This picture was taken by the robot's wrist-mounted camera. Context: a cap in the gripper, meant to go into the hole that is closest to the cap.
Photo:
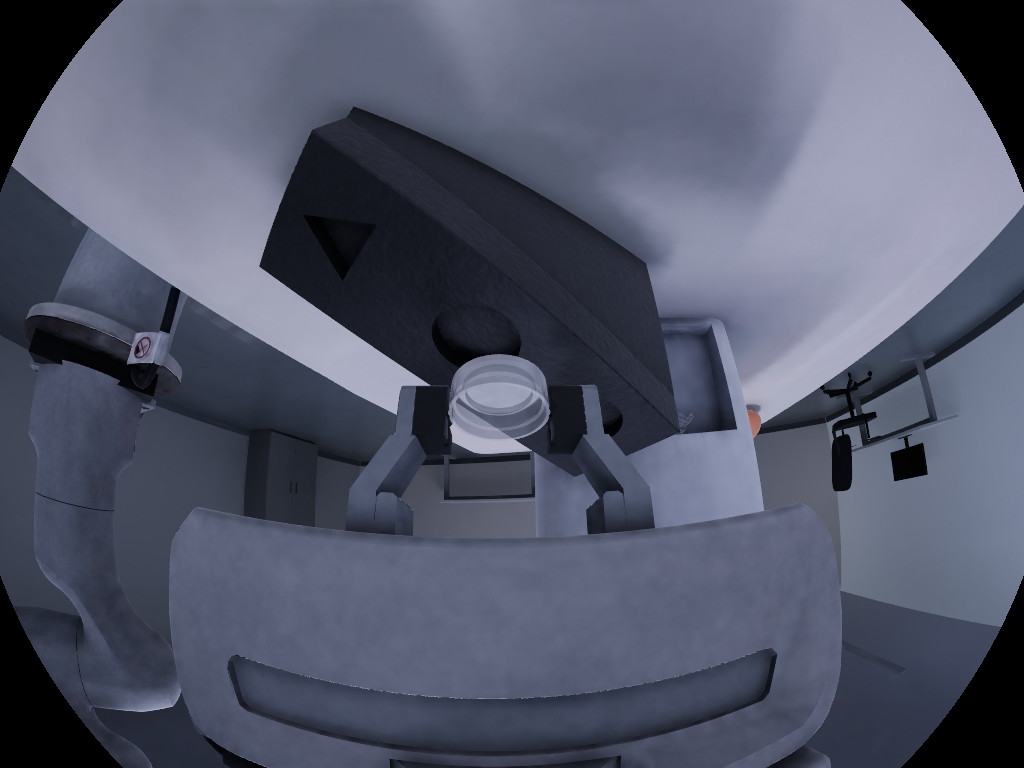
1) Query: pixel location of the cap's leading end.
x=499, y=385
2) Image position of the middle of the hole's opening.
x=475, y=340
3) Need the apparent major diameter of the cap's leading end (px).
94
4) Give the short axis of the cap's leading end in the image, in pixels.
59
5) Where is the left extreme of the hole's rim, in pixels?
x=431, y=328
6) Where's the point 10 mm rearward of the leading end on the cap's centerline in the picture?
x=499, y=410
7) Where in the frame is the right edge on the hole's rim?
x=519, y=352
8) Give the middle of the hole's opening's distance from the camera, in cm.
13.5 cm
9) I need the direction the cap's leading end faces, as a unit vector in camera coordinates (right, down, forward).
[-0.02, -0.77, 0.63]
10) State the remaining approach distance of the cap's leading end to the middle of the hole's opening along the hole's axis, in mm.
15.7 mm
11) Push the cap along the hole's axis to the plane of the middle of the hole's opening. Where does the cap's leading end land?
x=506, y=354
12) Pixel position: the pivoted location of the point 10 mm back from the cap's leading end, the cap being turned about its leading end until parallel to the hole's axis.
x=493, y=408
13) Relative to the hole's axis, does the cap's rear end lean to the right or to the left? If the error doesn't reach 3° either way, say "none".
right
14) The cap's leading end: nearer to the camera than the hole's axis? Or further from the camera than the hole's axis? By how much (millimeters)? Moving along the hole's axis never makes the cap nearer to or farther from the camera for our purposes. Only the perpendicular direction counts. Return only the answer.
2.3 mm further
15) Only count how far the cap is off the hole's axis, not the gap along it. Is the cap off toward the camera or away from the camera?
away from the camera
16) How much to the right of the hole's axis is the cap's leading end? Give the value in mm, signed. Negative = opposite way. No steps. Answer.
12.1
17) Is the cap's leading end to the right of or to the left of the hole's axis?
right
